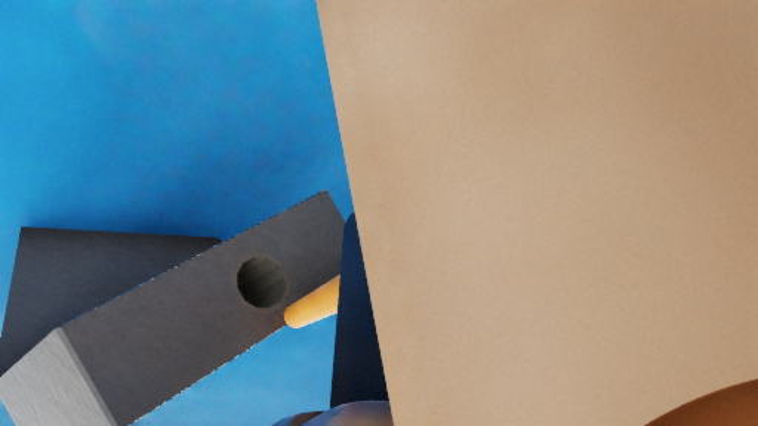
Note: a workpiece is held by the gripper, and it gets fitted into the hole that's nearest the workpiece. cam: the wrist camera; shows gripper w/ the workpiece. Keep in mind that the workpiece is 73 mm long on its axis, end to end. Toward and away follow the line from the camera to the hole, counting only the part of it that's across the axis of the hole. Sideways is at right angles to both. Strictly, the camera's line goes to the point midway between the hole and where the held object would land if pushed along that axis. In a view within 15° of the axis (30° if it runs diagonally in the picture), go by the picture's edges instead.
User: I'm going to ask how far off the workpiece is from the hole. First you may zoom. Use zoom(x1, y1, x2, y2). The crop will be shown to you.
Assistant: zoom(170, 190, 390, 410)
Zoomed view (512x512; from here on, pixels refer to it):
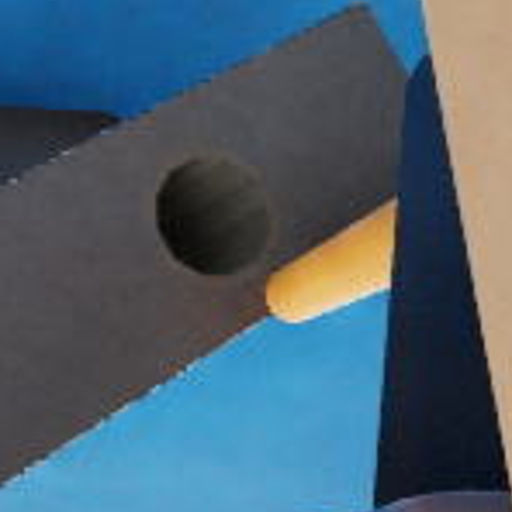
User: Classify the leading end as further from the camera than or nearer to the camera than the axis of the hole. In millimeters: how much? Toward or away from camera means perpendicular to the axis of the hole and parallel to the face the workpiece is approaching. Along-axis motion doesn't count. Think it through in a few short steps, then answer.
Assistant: Leading end at [286, 297], hole at [213, 216]
Gap along the axis ≈ 0.9 mm
Pushed straight in, it lands at [280, 300]
Its miss has a component of 19.8 px further from the camera
Scale that way ≈ 12.29 px/mm
Offset = 19.8 / 12.29 = 1.6 mm
So: Further, 1.6 mm
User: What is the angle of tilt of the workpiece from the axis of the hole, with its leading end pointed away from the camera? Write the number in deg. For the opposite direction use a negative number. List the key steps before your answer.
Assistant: If it were straight, the workpiece would be seen about 31° from end-on
It's seen about 34° from end-on
Its tail end leans 34 - 31 = 3° further from the camera, so its leading end points nearer to the camera
So: -3
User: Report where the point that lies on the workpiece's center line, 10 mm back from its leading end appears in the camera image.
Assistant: [361, 260]
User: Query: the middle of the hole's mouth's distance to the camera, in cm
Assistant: 13.7 cm
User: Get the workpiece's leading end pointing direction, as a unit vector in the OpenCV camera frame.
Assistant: [-0.58, 0.35, 0.73]
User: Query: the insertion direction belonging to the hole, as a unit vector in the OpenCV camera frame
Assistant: [-0.55, 0.32, 0.77]
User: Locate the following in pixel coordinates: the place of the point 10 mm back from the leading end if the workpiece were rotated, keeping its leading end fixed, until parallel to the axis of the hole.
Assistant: [355, 265]
